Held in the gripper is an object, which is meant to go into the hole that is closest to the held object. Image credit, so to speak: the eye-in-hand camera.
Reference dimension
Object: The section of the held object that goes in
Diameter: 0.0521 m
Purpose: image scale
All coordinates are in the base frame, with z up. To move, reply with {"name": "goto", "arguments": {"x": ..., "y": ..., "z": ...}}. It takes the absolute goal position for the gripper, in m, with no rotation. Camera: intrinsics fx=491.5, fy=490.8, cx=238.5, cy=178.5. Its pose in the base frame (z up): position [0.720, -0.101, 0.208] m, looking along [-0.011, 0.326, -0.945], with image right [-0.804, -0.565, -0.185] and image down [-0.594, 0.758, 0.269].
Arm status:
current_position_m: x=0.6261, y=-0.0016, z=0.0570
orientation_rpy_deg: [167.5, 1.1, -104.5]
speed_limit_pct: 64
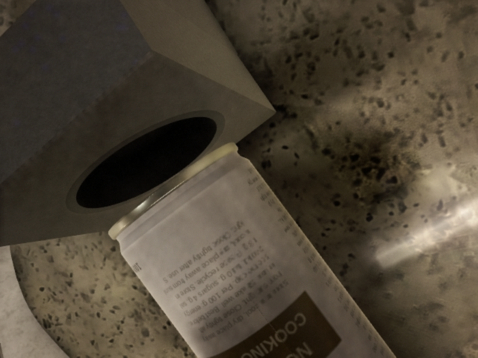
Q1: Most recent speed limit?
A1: 64%
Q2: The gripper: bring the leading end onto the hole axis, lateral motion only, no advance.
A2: {"name": "goto", "arguments": {"x": 0.6271, "y": 0.0004, "z": 0.0581}}
